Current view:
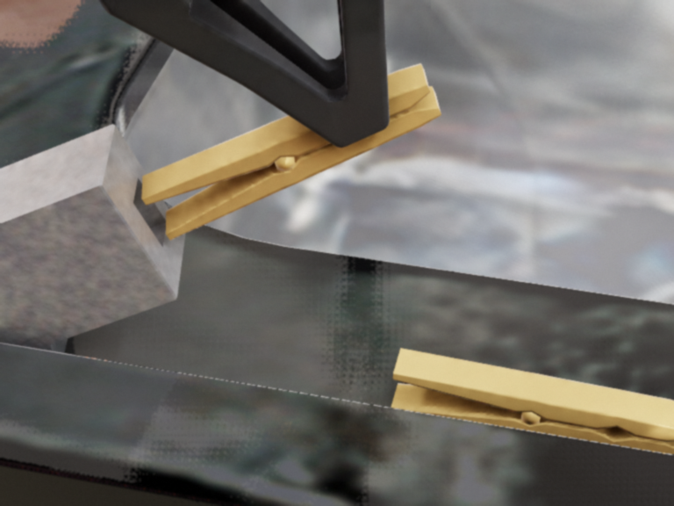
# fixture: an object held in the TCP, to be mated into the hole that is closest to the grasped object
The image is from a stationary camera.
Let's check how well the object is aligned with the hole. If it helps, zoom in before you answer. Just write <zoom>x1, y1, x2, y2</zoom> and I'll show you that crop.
<zoom>90, 90, 340, 340</zoom>
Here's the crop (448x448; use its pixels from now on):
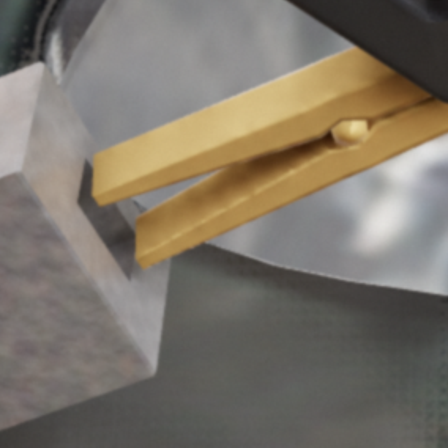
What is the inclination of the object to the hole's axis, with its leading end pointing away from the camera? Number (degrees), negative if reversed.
-3.6
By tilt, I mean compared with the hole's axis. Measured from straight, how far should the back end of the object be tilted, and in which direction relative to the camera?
3.6°, toward the camera
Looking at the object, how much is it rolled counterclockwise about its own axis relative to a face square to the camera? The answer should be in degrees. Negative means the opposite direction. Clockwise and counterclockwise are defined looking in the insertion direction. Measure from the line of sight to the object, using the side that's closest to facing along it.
31.6
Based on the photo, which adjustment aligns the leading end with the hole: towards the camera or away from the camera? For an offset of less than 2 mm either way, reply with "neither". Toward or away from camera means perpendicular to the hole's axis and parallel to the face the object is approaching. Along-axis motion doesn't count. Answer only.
neither
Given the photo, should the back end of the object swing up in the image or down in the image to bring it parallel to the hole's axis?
Down
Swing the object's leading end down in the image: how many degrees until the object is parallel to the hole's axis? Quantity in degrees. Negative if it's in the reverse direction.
-2.8
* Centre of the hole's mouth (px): [107, 220]
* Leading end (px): [118, 212]
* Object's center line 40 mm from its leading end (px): [365, 105]
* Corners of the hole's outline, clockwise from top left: [85, 157], [137, 236], [130, 283], [77, 202]
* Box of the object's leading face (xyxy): [92, 154, 143, 269]
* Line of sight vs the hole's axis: 69.2 degrees
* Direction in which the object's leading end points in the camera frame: [-0.91, 0.38, 0.19]
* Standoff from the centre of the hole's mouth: 1.8 mm
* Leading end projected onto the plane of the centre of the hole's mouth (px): [107, 216]
